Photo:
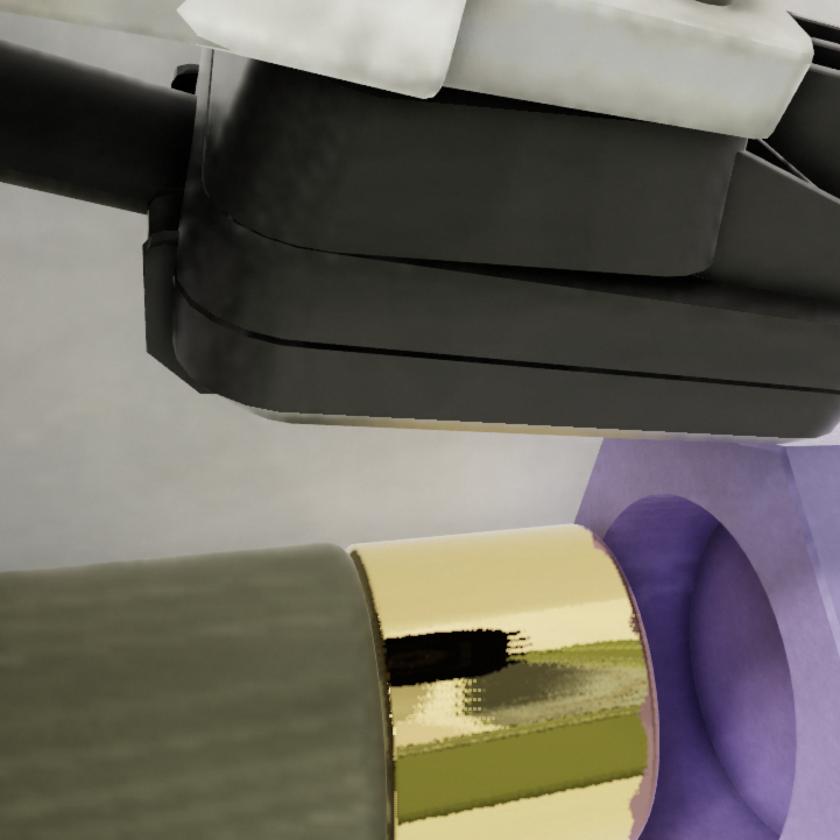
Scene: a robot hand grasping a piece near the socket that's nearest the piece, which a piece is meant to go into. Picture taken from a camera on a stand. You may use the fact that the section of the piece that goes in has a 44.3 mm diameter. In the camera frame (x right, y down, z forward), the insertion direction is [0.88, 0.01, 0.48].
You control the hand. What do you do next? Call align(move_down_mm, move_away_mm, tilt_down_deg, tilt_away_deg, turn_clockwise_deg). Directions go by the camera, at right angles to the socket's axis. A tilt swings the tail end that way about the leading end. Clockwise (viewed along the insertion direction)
align(2.0, -13.8, 0, -7, 0)

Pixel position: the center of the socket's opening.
(670, 683)

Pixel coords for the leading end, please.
(592, 680)

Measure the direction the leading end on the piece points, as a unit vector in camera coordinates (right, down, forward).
[0.92, -0.03, 0.39]

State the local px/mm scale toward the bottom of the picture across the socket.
8.0

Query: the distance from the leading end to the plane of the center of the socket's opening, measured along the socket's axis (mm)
4.1 mm

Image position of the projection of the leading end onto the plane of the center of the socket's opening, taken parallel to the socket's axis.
(617, 676)

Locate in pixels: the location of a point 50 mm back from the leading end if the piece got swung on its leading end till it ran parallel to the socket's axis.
(214, 738)
